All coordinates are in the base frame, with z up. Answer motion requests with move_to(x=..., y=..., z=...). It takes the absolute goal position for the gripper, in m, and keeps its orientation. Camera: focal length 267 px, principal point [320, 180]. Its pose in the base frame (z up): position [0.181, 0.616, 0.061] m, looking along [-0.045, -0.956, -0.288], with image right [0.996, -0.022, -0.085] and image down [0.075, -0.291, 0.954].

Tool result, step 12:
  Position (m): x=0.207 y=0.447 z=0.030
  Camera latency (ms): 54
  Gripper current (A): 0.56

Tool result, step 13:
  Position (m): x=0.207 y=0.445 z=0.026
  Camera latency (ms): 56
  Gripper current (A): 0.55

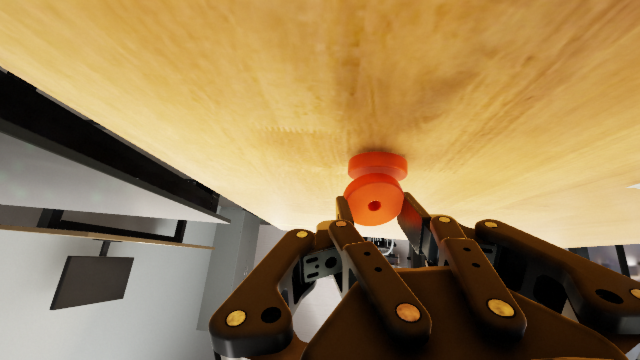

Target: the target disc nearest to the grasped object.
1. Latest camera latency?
56 ms
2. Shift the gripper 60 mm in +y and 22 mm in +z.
move_to(x=0.207, y=0.505, z=0.048)
